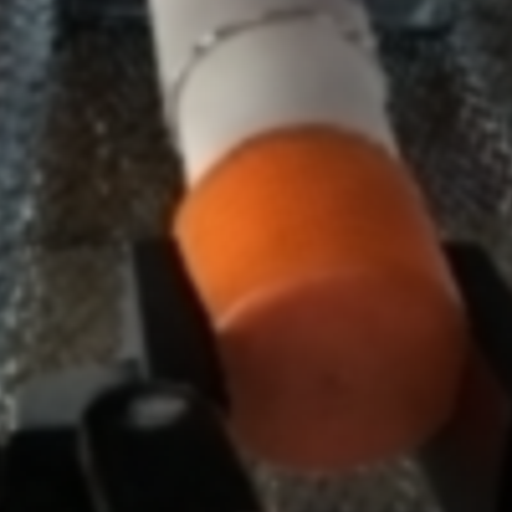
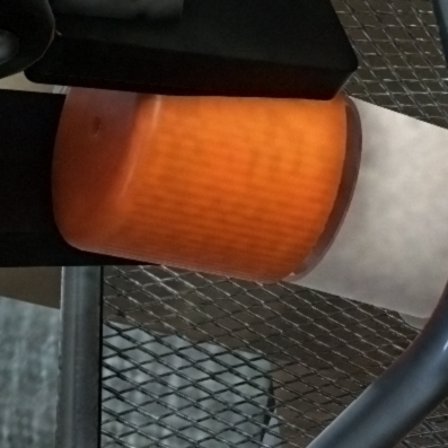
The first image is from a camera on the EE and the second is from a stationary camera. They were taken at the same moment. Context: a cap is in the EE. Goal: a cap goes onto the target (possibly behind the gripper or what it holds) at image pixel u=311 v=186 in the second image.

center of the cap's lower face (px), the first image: [297, 235]
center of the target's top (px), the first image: [300, 208]
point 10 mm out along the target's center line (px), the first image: [314, 267]
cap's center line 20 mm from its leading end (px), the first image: [328, 350]
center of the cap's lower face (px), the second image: [286, 169]
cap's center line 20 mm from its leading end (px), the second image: [131, 134]
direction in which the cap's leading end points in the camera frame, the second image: [0.80, 0.23, 0.56]
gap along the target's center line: 0.4 cm
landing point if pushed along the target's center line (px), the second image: [314, 177]
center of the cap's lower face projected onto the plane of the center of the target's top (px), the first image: [292, 213]
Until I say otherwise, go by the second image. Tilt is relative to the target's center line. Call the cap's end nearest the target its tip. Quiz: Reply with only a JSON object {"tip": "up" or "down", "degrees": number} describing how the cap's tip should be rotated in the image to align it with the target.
{"tip": "down", "degrees": 3}
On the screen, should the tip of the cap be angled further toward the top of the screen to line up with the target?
No
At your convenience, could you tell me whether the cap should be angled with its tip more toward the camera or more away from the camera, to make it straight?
Toward
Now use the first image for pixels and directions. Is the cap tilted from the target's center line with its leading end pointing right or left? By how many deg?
left, 1°
